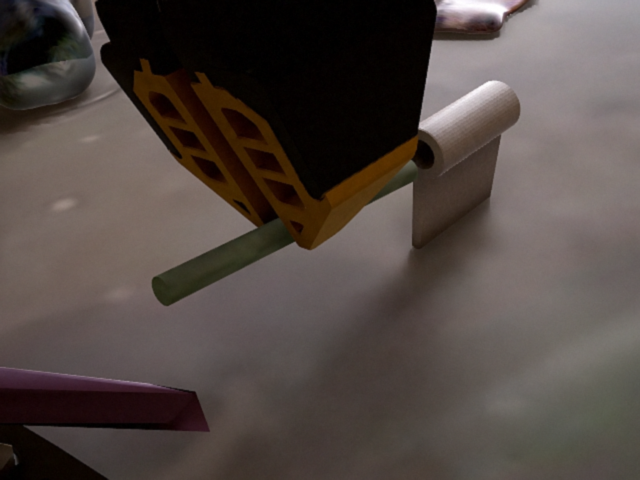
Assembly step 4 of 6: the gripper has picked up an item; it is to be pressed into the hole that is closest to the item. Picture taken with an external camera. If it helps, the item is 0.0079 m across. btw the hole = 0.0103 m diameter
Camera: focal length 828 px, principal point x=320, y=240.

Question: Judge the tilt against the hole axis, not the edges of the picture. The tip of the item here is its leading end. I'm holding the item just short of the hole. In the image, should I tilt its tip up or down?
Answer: Up
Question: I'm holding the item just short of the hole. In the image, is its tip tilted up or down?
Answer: Down
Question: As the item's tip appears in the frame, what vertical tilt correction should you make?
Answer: Tip tilted up
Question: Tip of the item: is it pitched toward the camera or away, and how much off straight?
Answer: Away, 4°
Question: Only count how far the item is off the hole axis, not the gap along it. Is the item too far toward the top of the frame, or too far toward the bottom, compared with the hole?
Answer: Too far toward the bottom
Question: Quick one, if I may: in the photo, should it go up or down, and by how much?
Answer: Up, 2 mm
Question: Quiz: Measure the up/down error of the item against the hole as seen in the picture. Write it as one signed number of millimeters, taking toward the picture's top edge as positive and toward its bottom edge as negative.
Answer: -2 mm
